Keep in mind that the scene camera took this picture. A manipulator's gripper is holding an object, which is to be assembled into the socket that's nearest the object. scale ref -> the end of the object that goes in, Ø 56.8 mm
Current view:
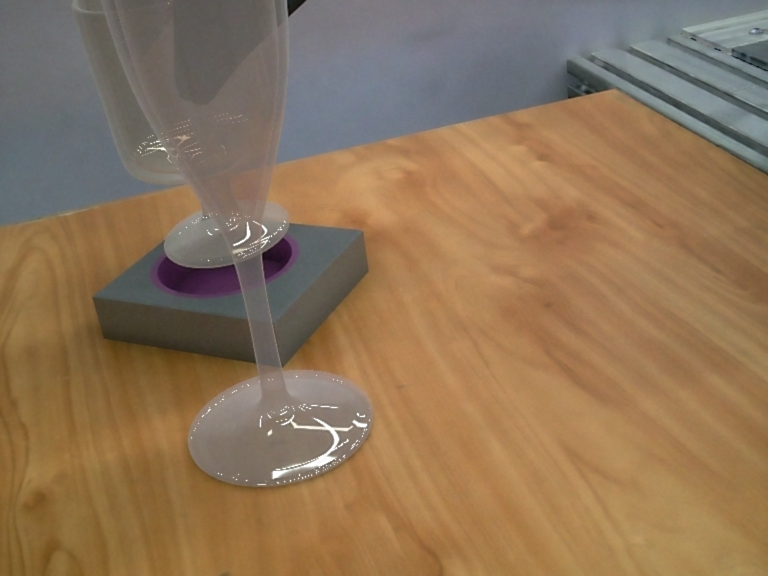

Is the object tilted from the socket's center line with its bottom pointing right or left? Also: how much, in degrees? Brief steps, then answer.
Bottom at (228, 237)
10 mm back along its center line: (222, 217)
If it were straight, that would be at (224, 216)
The difference has a component of 1.5 px left
At about 2.28 px/mm, that's 1.5 / 2.28 = 0.7 mm
Its tail end leans asin(0.7 / 10) = 4° that way, so its bottom points right
Answer: 4° right

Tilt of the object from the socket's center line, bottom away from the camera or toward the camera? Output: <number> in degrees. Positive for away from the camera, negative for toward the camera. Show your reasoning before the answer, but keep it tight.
Bottom at (228, 237)
10 mm back along its center line: (222, 217)
If it were straight, that would be at (224, 216)
The difference has a component of 0.2 px toward the camera
At about 0.92 px/mm, that's 0.2 / 0.92 = 0.2 mm
Its tail end leans asin(0.2 / 10) = 1° that way, so its bottom points away from the camera
Answer: 1

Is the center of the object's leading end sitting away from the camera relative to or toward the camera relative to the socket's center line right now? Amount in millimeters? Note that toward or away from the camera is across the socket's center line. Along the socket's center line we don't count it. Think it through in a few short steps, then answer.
Bottom at (228, 237), socket at (224, 260)
Gap along the axis ≈ 11.6 mm
Pushed straight in, it lands at (232, 259)
Its miss has a component of 1.0 px toward the camera
Scale that way ≈ 0.97 px/mm
Offset = 1.0 / 0.97 = 1.0 mm
Answer: 1.0 mm toward
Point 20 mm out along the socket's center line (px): (216, 220)
